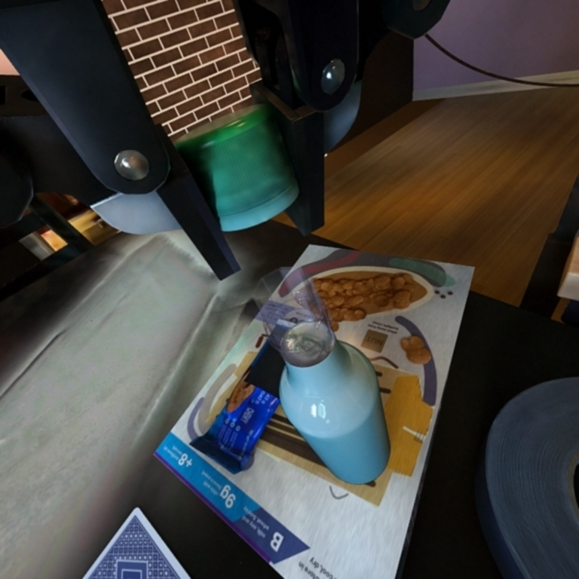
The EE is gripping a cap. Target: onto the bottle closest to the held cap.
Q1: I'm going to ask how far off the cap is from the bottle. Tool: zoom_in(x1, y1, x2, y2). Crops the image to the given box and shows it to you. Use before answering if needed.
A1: zoom_in(80, 50, 400, 370)
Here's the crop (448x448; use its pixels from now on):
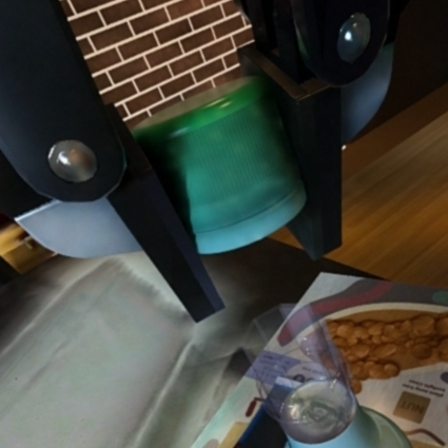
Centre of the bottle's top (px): (281, 331)
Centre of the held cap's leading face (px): (244, 217)
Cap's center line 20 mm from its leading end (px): (196, 105)
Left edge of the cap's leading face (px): (183, 244)
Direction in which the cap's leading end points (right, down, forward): [0.31, 0.72, 0.62]
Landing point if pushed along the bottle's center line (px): (286, 315)
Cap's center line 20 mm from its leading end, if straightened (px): (196, 106)

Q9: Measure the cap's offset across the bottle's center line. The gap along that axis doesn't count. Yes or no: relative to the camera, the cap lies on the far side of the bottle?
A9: Yes

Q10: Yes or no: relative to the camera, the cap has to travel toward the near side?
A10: Yes

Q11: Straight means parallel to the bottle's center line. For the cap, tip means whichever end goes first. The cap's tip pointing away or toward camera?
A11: toward

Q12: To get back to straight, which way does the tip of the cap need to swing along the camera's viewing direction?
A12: Away from the camera
